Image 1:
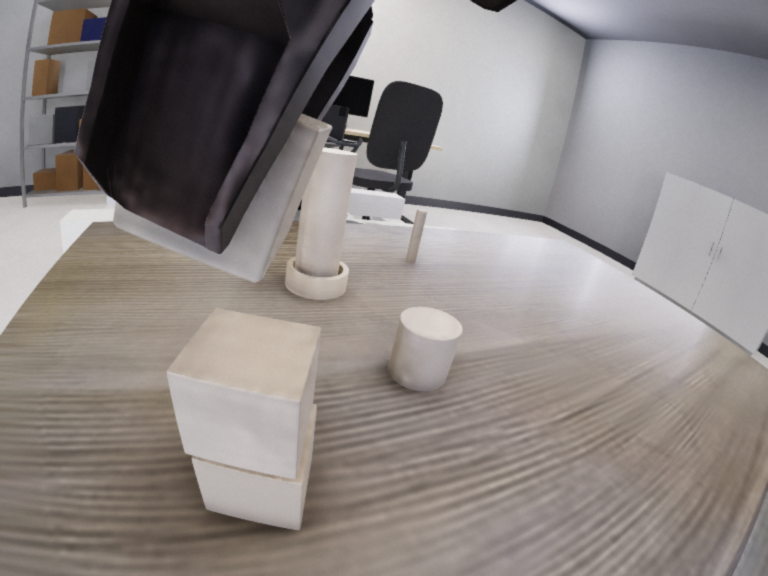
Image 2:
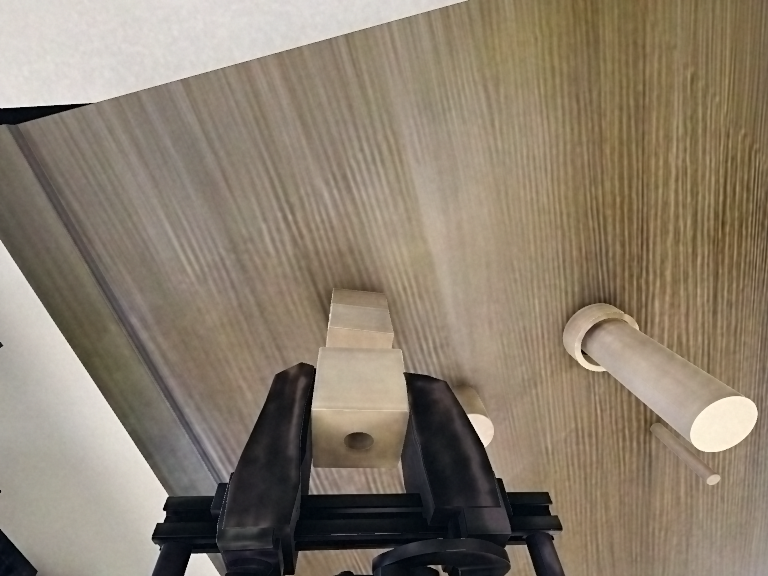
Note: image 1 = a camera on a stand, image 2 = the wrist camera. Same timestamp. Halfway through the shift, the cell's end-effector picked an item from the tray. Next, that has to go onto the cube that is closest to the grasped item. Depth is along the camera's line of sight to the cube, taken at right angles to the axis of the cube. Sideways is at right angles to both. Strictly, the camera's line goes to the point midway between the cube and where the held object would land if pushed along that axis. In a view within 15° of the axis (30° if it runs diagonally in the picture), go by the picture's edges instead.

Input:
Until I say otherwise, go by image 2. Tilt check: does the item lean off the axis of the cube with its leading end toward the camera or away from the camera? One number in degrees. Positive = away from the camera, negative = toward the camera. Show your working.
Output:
If it were straight, the item would be seen about 33° from end-on
It's seen about 47° from end-on
Its tail end leans 47 - 33 = 14° away from the camera, so its leading end points toward the camera
=> -14

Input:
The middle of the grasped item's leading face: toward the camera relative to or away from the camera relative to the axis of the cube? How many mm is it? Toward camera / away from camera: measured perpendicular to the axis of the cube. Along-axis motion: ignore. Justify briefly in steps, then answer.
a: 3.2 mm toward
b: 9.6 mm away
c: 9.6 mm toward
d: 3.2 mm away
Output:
Image 2: leading end at (358, 375), cube at (357, 360)
Image 1: leading end at (207, 229), cube at (250, 346)
Let g be the gap along the axis, d the offset away from image 2's camera, and s the offset to the right in image 2
s ≈ 0.1 mm
In image 2 it looks 5.7 mm out along the axis: 0.51 g + 0.86 d = 5.7
In image 1 it looks 23.1 mm out along the axis: 0.81 g - 0.09 d + 0.58 s = 23.1
Solving: g = 27.4 mm, d = -9.6 mm
=> c

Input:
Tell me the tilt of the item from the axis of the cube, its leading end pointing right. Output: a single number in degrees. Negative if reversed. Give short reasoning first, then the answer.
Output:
Leading end at (358, 375)
20 mm back along its center line: (357, 421)
If it were straight, that would be at (358, 410)
The difference has a component of 1.3 px left
At about 3.07 px/mm, that's 1.3 / 3.07 = 0.4 mm
Its tail end leans asin(0.4 / 20) = 1° that way, so its leading end points right
=> 1

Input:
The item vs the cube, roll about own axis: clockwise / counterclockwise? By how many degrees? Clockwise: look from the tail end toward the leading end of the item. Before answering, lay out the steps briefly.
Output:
Across its leading end, its midline runs from (318, 374) to (396, 377)
Matched to the cube, that would run from (318, 372) to (396, 378)
So it's rolled about 4° counterclockwise
=> 4° counterclockwise
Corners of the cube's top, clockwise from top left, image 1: (214, 305), (322, 325), (302, 401), (164, 370)
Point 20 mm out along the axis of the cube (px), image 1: (251, 267)
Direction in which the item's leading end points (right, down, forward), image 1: [-0.42, 0.83, 0.37]
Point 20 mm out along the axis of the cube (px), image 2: (358, 386)
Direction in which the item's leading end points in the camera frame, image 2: [-0.05, -0.56, 0.83]
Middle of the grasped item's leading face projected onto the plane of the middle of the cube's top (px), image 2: (357, 341)
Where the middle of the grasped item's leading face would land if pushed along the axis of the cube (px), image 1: (210, 341)
